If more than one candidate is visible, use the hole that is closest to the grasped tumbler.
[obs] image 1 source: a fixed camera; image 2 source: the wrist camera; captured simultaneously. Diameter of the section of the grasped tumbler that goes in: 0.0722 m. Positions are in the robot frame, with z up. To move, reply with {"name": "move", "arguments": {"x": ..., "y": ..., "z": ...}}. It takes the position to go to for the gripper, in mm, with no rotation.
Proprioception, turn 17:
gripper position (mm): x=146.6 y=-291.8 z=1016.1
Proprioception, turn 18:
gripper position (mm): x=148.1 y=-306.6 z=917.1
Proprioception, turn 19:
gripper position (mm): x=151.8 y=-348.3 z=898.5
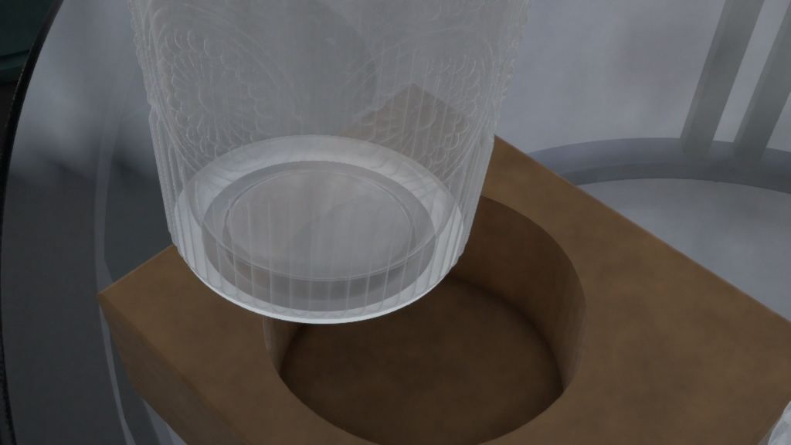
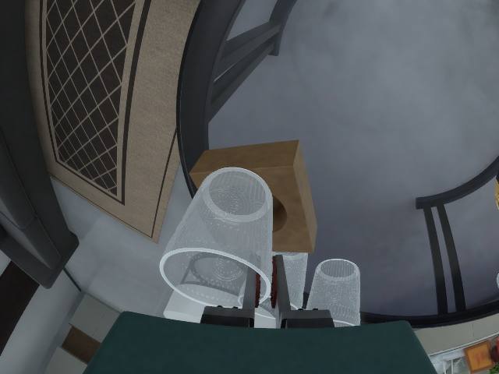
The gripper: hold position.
{"name": "move", "arguments": {"x": 151.8, "y": -348.3, "z": 898.5}}
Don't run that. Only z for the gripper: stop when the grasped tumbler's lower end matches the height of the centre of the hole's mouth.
{"name": "move", "arguments": {"x": 151.8, "y": -348.3, "z": 893.5}}
